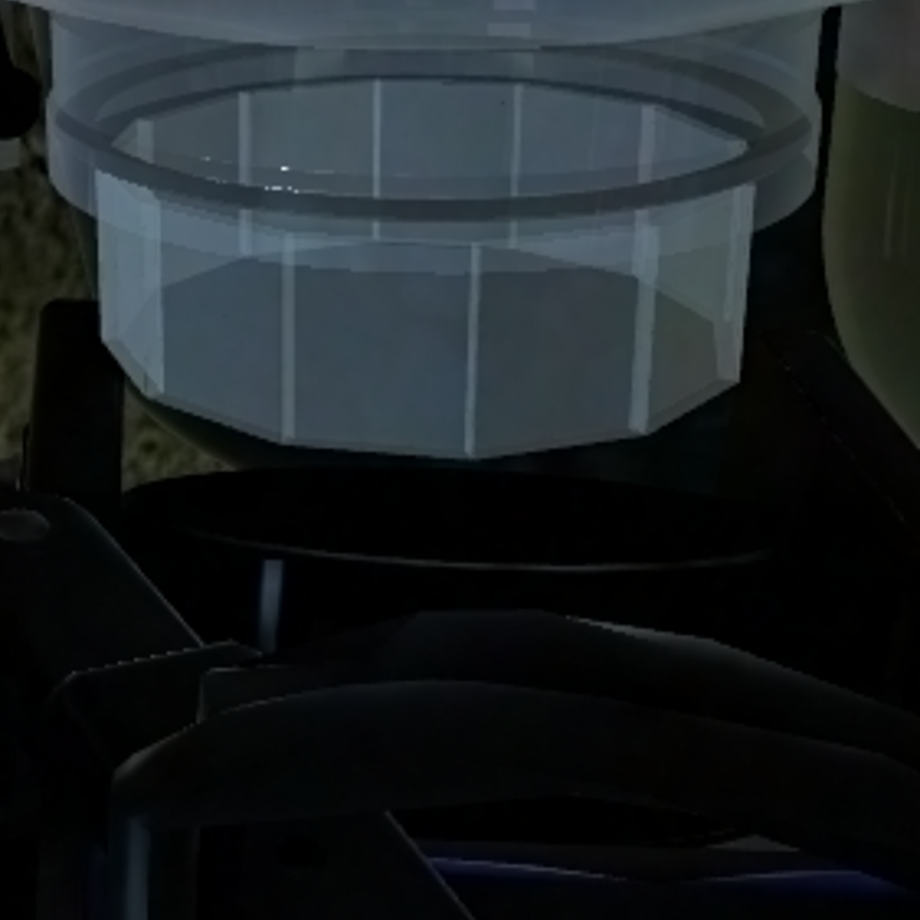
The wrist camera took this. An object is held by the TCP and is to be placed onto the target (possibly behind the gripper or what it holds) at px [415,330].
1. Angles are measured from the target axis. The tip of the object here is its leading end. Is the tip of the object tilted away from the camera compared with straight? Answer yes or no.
yes
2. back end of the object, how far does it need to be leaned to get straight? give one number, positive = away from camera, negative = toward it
+17.4°
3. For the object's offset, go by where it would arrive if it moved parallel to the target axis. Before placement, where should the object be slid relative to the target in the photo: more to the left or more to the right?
It should be slid more to the left.
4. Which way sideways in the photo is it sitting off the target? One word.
right
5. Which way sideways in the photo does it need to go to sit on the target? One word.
left
